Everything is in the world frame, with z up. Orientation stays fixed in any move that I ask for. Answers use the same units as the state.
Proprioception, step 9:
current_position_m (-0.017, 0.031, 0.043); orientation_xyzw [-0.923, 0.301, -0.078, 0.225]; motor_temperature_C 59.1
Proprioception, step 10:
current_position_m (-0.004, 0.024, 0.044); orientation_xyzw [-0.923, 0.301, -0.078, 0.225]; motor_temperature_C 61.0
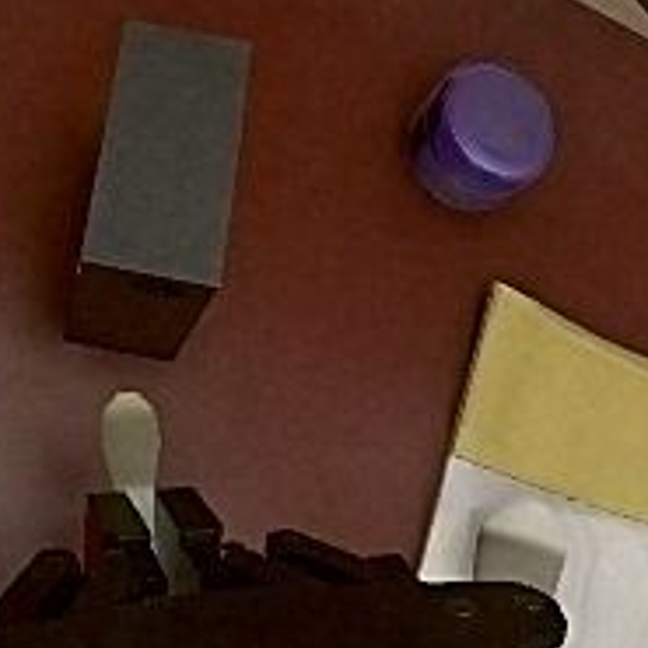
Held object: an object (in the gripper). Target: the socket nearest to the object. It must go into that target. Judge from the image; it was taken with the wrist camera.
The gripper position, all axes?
(-0.004, 0.024, 0.044)

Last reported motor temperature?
61.0 C

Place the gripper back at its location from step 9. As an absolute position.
(-0.017, 0.031, 0.043)
